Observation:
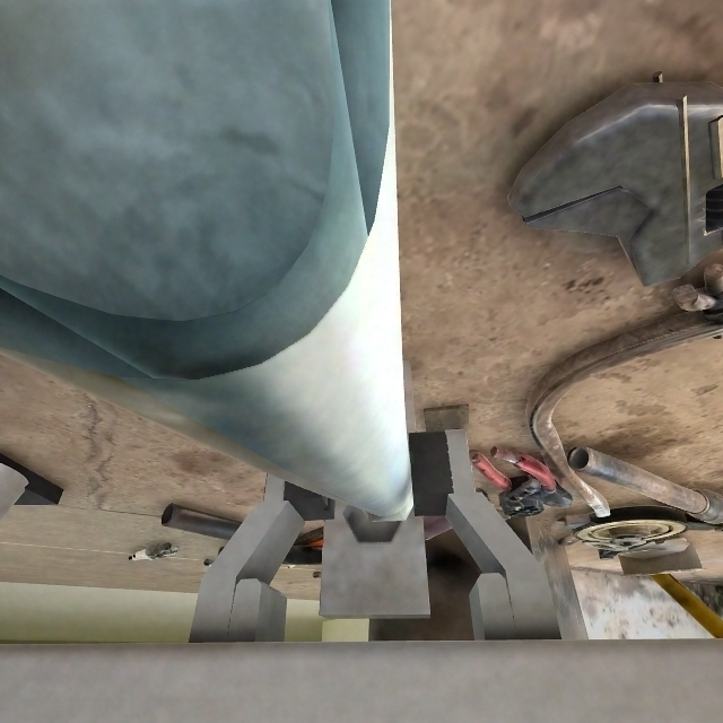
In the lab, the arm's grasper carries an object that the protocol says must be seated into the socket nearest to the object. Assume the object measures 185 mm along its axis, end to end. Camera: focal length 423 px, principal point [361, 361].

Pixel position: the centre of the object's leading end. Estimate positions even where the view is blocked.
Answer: [388, 492]

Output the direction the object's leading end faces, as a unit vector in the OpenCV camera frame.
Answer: [0.12, 0.37, 0.92]

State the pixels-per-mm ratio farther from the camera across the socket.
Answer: 2.1

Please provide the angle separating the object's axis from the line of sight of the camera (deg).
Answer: 6°

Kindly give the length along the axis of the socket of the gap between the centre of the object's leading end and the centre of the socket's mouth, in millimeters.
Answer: 27 mm

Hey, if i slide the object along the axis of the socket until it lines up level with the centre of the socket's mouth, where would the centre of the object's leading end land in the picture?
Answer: [392, 510]

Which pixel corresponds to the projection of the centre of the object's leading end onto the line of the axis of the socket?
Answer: [367, 495]

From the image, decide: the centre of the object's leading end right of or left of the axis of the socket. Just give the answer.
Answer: Right

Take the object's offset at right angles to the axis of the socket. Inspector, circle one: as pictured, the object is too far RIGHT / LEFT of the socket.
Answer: Right

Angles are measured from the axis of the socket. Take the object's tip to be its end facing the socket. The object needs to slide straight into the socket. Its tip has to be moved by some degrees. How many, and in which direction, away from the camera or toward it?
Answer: 13 degrees, toward the camera.

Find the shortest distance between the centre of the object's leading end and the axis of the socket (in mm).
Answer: 9 mm

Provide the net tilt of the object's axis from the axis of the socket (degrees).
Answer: 13°
